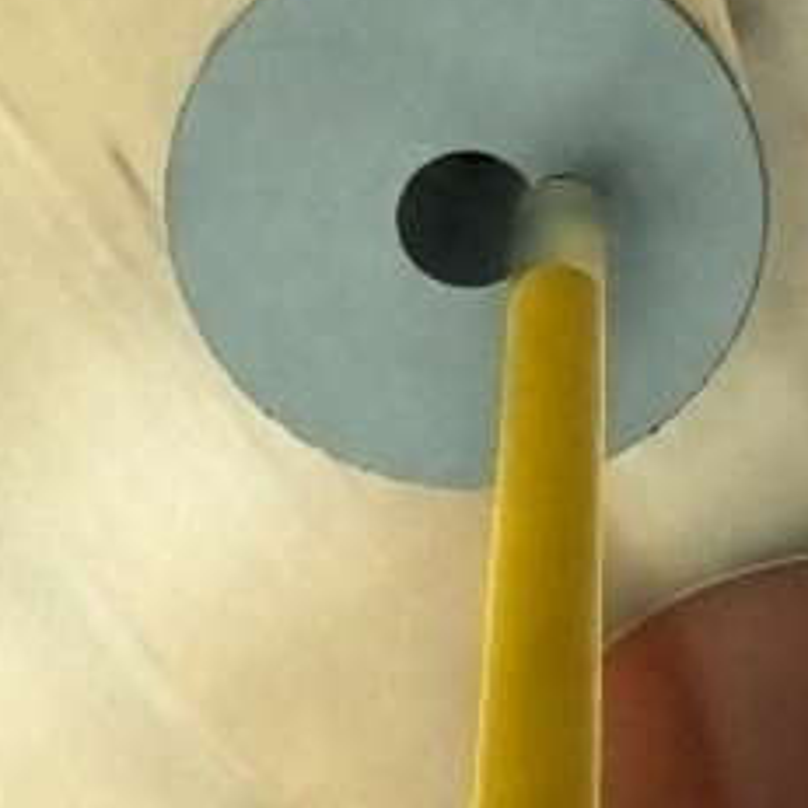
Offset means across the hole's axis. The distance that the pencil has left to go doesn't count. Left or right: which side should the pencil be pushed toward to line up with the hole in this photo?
left

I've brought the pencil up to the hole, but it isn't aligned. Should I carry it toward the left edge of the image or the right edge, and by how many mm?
The left edge, 7 mm

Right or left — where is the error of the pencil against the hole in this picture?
Right

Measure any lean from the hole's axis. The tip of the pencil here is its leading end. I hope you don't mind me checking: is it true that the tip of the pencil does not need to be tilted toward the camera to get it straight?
Yes

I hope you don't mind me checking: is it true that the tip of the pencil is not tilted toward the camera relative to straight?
No

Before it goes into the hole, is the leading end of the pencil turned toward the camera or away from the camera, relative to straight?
toward

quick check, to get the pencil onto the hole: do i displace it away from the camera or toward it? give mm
away from the camera, 3 mm

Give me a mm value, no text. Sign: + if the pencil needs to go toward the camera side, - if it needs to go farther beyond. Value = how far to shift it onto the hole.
-3
